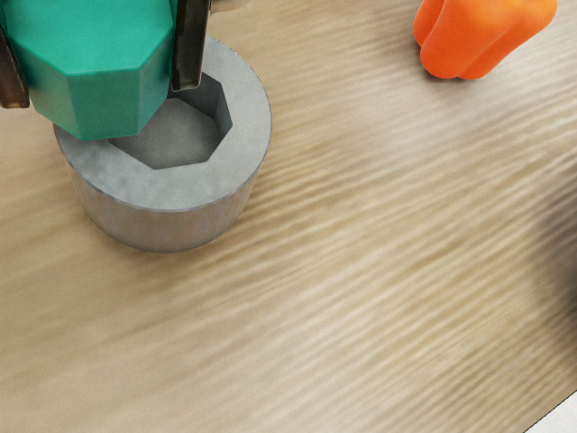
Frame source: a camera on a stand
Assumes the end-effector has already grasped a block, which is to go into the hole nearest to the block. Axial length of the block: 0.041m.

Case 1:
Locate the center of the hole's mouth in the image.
[167, 111]
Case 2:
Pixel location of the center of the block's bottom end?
[99, 80]
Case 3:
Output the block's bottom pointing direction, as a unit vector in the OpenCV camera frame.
[-0.28, 0.21, 0.94]
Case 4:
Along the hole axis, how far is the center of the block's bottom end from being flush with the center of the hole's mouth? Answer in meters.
0.0051 m
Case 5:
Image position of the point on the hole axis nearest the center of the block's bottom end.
[167, 102]
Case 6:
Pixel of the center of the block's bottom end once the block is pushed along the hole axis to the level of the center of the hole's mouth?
[100, 90]
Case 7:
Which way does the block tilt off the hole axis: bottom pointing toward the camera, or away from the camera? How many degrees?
Away, 8°
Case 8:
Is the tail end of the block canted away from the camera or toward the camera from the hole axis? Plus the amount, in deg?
Toward, 8°
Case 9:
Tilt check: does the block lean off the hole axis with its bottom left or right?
Left
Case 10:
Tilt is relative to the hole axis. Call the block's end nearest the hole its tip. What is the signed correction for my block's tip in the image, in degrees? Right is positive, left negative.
2°
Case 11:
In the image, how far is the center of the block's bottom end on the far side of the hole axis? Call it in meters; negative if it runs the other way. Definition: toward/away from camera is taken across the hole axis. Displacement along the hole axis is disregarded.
+0.0078
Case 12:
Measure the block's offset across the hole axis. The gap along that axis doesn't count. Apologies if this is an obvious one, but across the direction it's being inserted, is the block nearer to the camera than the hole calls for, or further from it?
further
